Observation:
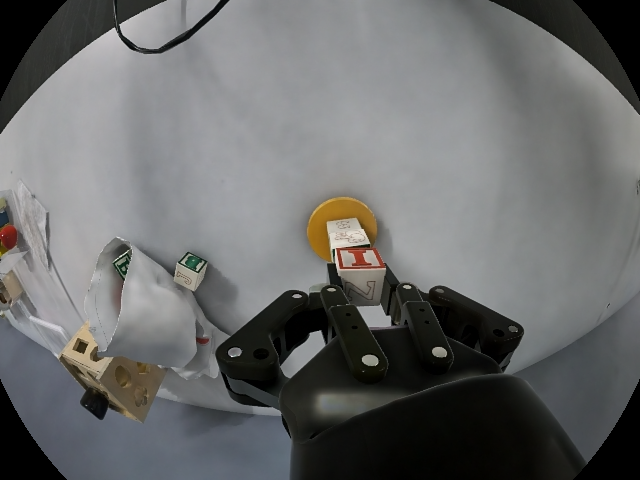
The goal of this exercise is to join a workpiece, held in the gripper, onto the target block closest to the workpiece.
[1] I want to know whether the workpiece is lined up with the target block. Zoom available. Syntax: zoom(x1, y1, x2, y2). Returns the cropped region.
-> zoom(290, 210, 390, 310)
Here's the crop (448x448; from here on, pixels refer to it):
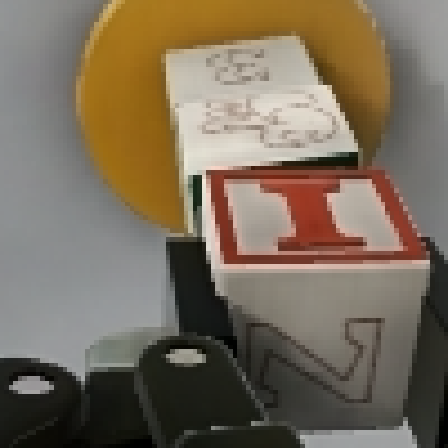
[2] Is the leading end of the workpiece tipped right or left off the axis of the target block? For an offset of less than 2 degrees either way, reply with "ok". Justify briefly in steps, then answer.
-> Leading end at (288, 248)
30 mm back along its center line: (318, 354)
If it were straight, that would be at (317, 354)
The difference has a component of 0.6 px right
At about 6.99 px/mm, that's 0.6 / 6.99 = 0.1 mm
Its back end leans asin(0.1 / 30) = 0° that way
Answer: ok
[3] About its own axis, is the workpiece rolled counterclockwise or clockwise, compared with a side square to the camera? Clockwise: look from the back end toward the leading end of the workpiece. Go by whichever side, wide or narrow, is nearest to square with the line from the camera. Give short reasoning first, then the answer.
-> Across its leading end, its midline runs from (198, 249) to (376, 247)
Square to the camera, that would run from (201, 273) to (375, 223)
So it's rolled about 18° clockwise
Answer: clockwise
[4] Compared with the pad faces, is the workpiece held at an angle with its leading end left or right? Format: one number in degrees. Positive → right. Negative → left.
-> 0
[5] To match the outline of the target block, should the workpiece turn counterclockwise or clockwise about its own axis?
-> counterclockwise
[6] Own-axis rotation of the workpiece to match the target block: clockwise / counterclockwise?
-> counterclockwise
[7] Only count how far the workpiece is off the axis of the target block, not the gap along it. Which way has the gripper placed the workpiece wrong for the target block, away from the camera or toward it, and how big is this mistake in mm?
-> Toward the camera, 2.4 mm.
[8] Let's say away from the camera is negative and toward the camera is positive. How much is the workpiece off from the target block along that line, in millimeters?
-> +2.4 mm
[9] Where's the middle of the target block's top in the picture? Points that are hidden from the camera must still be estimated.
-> (281, 237)
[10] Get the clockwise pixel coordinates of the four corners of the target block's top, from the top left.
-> (184, 172), (362, 148), (369, 297), (204, 320)
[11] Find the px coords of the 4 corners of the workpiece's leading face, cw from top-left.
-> (201, 167), (386, 165), (366, 321), (195, 325)
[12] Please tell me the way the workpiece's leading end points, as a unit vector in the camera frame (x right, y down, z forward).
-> [-0.02, -0.41, 0.91]
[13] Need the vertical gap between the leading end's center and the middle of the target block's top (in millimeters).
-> 7.9
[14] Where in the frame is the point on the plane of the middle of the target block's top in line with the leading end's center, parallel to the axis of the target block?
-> (282, 225)
